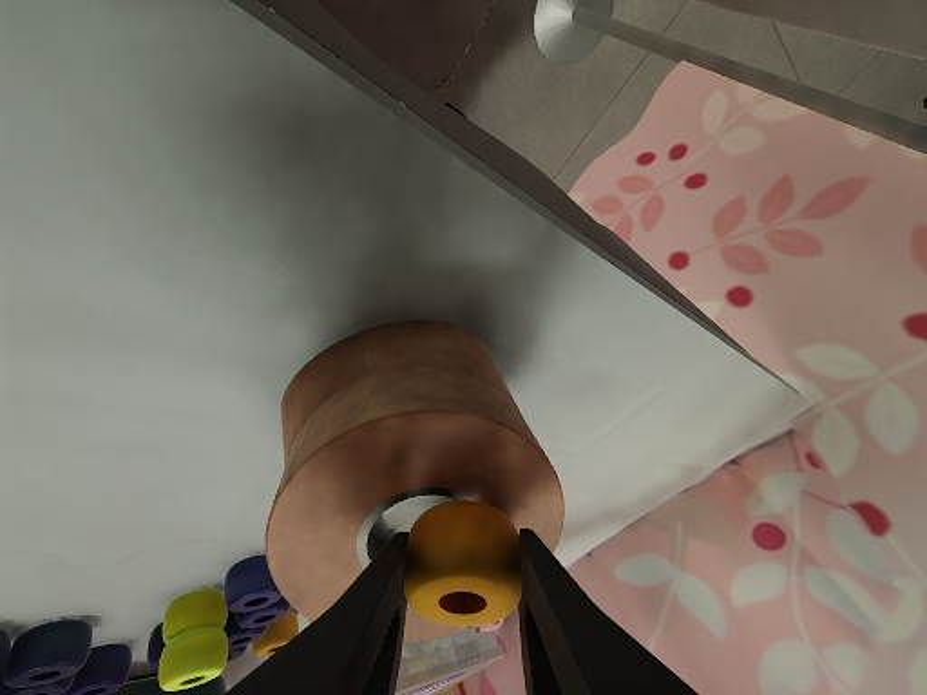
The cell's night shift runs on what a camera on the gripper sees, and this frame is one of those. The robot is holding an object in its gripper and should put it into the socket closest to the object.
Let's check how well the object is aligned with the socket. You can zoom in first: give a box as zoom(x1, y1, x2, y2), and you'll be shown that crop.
zoom(310, 330, 610, 630)
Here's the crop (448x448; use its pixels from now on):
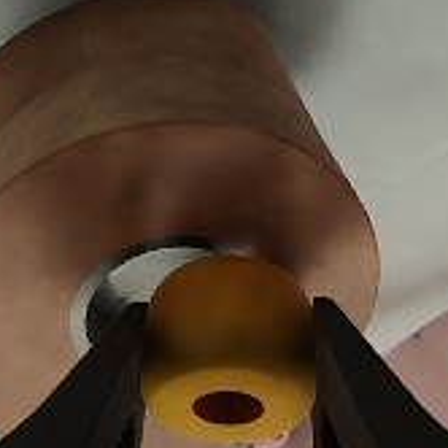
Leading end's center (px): (230, 295)
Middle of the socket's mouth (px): (171, 315)
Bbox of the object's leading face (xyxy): [156, 249, 304, 335]
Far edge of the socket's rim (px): (183, 375)
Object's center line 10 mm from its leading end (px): (229, 352)
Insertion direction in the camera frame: [-0.18, -0.36, 0.92]
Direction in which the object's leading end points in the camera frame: [0.02, -0.57, 0.82]
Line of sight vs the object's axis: 58°
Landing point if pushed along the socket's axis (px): (227, 281)
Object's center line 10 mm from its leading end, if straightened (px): (241, 342)

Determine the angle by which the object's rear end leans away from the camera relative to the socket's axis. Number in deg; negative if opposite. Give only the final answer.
12

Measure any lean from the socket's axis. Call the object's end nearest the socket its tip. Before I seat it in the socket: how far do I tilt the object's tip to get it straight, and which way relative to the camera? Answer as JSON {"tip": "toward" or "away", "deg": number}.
{"tip": "away", "deg": 12}

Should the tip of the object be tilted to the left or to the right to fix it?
The tip should be tilted to the left.

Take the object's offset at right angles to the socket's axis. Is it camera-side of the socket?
Yes.

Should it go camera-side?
No.

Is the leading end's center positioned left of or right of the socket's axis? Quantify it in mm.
11 mm right

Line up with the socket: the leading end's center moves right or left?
Left
